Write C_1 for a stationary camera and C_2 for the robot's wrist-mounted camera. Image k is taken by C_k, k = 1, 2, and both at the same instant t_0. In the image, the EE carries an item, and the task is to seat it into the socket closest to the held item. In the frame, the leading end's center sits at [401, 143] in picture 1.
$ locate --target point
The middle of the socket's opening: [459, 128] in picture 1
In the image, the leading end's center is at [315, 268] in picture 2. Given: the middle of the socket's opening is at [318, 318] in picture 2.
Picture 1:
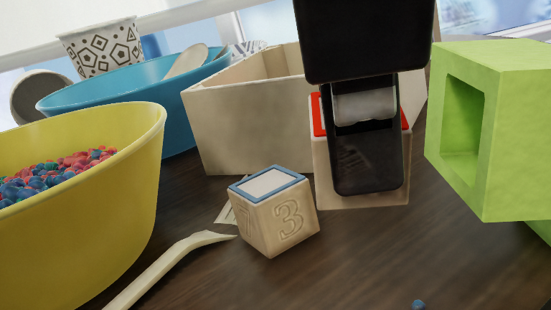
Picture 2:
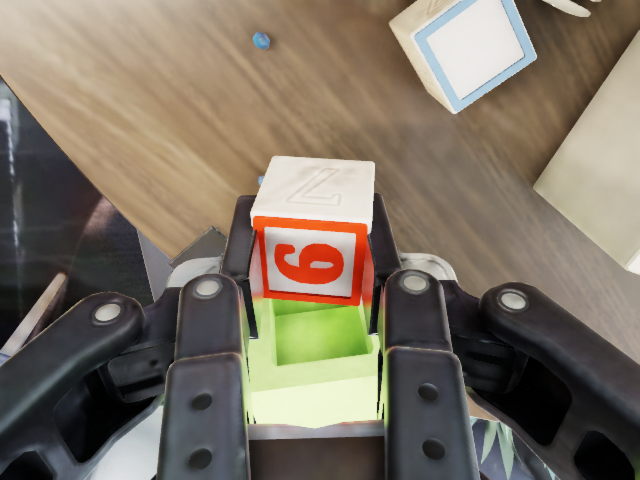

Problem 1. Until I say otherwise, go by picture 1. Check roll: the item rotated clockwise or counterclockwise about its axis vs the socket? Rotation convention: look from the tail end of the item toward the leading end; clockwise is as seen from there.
Clockwise

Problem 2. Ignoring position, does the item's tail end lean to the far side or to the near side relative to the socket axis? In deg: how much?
Far side, 5 deg

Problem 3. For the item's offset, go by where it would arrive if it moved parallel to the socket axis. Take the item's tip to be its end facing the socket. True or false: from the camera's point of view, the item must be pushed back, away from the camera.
False

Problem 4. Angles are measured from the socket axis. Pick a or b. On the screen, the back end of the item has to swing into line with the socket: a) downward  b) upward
b
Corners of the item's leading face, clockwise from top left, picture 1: [394, 83], [413, 128], [408, 206], [392, 155]
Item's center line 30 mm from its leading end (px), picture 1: [312, 150]
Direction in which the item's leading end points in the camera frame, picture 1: [0.99, -0.08, -0.09]
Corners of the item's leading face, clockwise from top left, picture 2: [276, 234], [367, 241], [363, 309], [256, 300]
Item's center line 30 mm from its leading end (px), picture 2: [315, 185]
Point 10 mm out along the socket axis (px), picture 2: [316, 299]
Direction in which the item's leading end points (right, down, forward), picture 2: [0.00, 0.78, 0.63]
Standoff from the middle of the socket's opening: 19 mm
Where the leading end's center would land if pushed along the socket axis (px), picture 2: [319, 306]
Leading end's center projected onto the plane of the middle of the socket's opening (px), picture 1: [456, 140]

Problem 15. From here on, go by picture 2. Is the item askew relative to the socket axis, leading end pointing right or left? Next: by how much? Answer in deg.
Left, 4 deg

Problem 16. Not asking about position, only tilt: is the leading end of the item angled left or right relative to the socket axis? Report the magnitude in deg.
Left, 4 deg
